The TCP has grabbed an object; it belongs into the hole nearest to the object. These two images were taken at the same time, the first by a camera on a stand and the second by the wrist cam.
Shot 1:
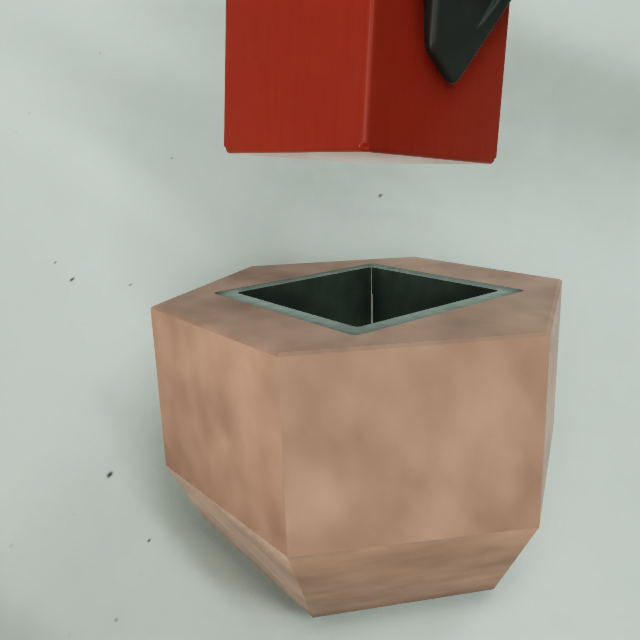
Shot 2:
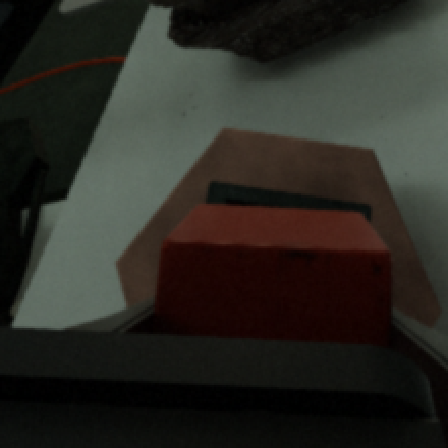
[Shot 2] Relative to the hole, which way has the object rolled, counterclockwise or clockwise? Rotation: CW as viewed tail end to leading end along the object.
counterclockwise
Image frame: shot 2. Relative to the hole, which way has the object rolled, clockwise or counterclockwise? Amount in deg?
counterclockwise, 5°
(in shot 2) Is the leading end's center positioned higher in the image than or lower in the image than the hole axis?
higher
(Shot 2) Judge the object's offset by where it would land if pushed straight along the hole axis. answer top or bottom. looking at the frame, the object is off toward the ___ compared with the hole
top
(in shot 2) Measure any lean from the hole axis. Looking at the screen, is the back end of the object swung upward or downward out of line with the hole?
downward
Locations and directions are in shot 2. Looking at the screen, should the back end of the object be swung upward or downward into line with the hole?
upward
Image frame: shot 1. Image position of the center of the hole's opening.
(365,291)
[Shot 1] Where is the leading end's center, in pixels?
(359,158)
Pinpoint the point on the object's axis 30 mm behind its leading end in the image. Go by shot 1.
(365,35)
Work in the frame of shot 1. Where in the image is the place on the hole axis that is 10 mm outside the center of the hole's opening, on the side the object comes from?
(364,255)
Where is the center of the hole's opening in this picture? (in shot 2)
(277,287)
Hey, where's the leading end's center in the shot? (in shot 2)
(274,301)
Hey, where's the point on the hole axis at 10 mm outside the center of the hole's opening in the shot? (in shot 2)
(277,293)
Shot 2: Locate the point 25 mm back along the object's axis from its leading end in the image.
(272,335)
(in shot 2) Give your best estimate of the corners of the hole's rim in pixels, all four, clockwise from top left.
(220,197), (357,217), (342,386), (190,363)
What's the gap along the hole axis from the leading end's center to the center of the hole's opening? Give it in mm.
35 mm
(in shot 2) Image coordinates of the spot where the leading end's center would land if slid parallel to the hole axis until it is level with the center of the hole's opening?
(275,279)
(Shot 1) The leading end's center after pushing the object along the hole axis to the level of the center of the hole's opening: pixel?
(361,293)
